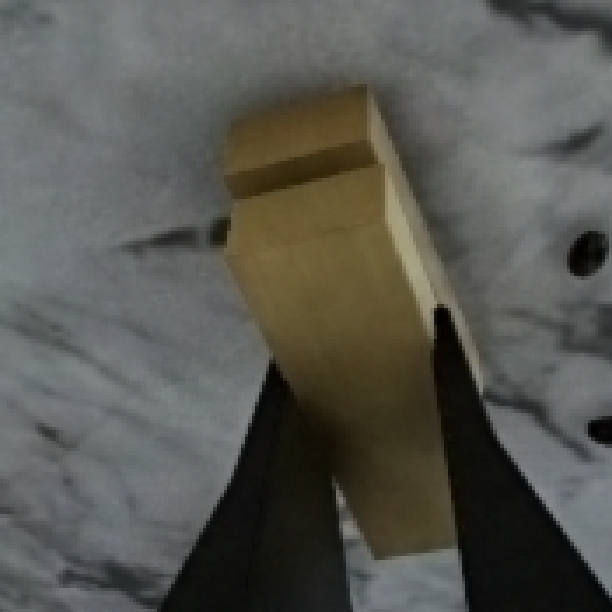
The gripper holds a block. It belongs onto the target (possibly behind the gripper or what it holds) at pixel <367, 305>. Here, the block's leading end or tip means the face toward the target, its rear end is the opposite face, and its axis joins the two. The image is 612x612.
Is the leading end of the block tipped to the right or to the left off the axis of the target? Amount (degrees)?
1.3 deg right

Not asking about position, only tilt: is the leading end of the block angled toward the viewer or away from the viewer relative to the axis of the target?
Away

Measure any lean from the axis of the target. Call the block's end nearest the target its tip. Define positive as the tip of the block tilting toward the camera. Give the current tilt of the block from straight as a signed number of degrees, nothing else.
-8.1

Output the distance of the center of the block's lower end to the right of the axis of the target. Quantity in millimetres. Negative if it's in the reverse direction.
1.9

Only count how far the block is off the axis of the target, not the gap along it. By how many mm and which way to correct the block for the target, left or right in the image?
1.9 mm left

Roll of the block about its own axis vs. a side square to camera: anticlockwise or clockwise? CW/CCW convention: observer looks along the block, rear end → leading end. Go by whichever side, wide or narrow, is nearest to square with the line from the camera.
Anticlockwise

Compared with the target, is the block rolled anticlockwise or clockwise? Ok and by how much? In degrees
0.4 deg clockwise
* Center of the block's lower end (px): (378, 349)
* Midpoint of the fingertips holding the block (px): (376, 346)
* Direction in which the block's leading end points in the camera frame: [0.07, -0.54, 0.84]
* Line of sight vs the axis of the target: 49.2 deg
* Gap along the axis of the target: 8.2 mm
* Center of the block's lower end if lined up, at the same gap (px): (367, 342)
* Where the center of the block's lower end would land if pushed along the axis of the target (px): (377, 313)
